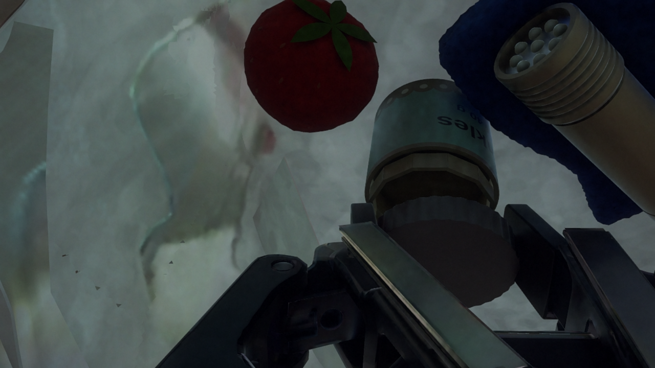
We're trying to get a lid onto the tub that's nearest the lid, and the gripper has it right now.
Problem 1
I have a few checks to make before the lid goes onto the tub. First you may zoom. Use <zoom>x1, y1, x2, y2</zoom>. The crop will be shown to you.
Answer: <zoom>320, 100, 570, 350</zoom>
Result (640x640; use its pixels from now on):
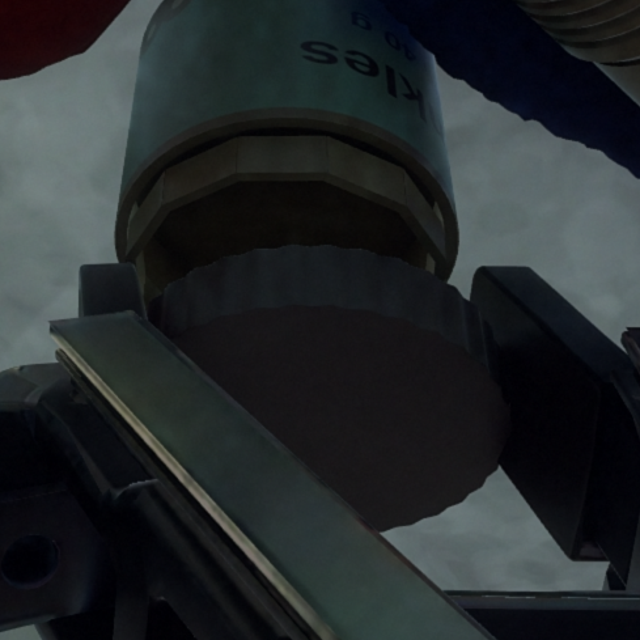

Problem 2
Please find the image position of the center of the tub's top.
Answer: [281, 289]

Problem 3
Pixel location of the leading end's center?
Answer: [307, 373]

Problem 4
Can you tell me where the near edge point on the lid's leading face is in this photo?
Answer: [308, 243]

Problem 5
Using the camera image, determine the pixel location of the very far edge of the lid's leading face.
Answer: [306, 479]

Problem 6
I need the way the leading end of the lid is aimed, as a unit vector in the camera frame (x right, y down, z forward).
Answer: [0.15, -0.69, 0.71]

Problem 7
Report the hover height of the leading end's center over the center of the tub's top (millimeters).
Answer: 8.4

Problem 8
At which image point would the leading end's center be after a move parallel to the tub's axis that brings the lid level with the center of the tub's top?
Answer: [306, 325]

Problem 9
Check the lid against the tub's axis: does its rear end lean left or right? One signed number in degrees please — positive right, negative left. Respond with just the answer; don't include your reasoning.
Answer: 0.2

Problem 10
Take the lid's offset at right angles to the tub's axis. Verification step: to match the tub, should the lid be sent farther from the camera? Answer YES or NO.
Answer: NO

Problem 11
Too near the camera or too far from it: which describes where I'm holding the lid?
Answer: Too far from it.

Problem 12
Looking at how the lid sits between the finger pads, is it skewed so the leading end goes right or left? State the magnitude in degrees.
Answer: 8.5° right
